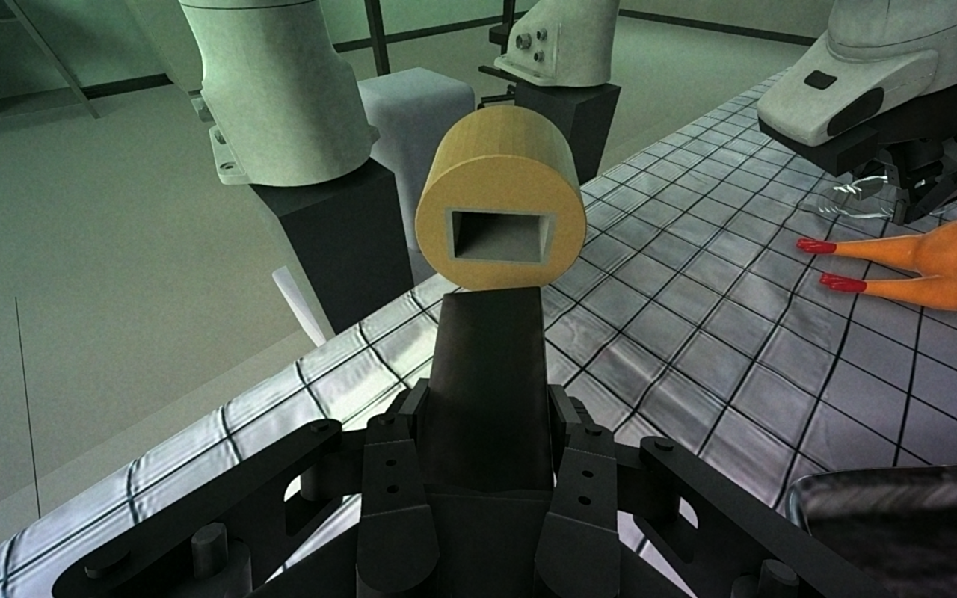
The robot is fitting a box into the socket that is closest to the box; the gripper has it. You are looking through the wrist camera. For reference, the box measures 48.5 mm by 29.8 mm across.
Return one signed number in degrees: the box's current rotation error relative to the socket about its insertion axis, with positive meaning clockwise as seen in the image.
-11

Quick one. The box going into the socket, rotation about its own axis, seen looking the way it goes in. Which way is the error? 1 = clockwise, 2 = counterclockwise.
2

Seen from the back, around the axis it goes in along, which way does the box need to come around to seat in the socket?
Clockwise

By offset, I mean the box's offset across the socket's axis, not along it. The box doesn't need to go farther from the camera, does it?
No, it doesn't.

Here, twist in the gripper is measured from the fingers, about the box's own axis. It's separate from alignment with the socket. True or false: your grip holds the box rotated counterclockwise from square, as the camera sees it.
True

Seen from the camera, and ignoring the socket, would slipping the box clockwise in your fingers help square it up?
Yes

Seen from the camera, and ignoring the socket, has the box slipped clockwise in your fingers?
No
